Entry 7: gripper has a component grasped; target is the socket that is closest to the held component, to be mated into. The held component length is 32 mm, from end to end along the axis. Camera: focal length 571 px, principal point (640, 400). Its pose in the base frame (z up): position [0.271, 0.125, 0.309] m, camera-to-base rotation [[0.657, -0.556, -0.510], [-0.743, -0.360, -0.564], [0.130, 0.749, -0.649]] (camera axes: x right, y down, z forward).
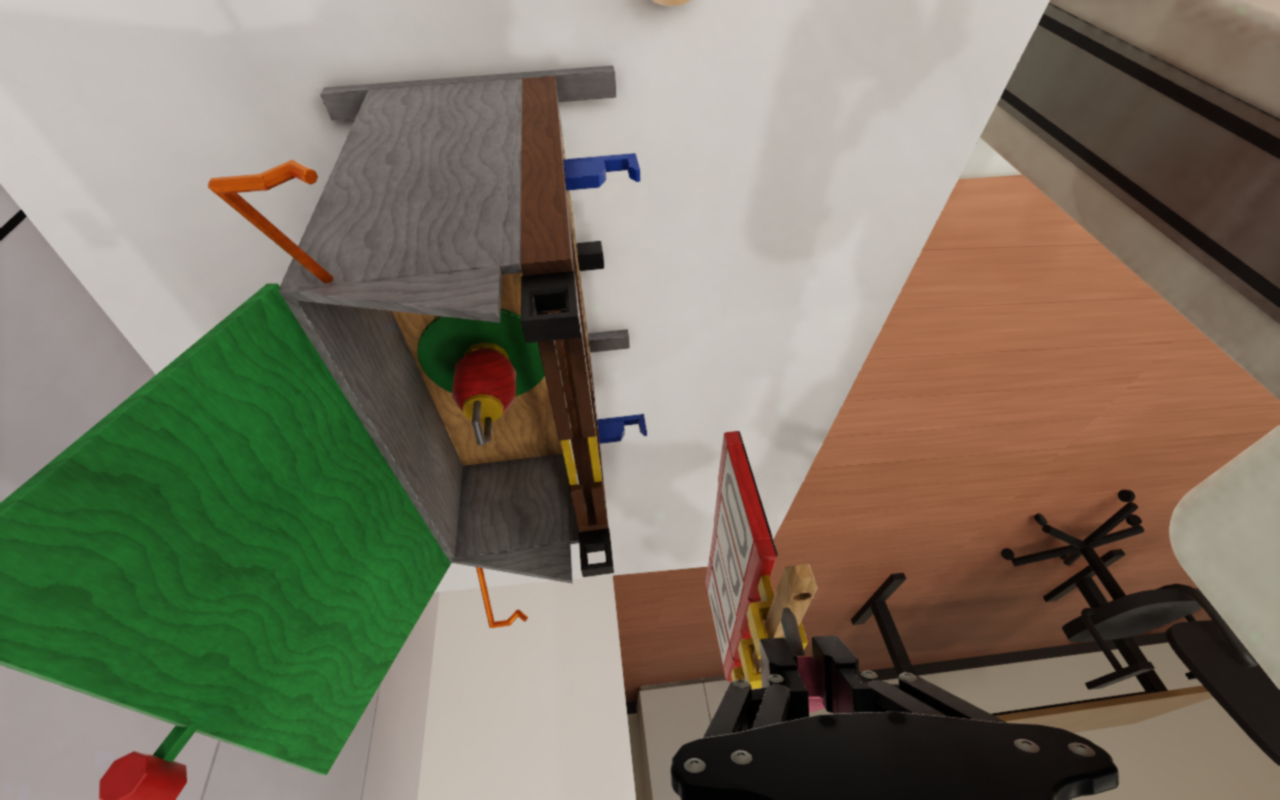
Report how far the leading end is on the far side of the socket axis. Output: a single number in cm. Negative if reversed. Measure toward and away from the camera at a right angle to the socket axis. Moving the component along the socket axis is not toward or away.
0.1
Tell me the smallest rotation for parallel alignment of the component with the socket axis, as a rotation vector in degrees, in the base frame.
[8, -1, 0]
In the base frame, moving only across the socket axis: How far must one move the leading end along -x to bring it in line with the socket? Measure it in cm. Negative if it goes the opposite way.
-0.6
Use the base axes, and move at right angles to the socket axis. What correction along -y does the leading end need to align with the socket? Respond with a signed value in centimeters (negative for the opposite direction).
0.2
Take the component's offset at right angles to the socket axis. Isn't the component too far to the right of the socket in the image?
No
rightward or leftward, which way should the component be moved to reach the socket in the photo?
rightward
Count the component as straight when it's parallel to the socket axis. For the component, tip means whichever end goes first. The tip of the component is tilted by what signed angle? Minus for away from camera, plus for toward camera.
-8°
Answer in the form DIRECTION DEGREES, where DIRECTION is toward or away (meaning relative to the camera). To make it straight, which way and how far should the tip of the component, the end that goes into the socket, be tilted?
toward 8
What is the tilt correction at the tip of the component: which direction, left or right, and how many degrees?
Left, 4°
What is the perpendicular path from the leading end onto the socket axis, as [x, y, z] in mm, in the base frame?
[6.2, -2.2, 0.0]
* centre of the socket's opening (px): (801, 596)
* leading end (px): (786, 608)
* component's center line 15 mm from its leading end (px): (795, 651)
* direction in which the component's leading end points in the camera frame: [-0.03, -0.68, 0.73]
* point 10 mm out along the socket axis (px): (811, 625)
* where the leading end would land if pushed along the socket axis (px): (784, 602)
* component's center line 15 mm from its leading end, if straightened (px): (799, 652)
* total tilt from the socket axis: 8°
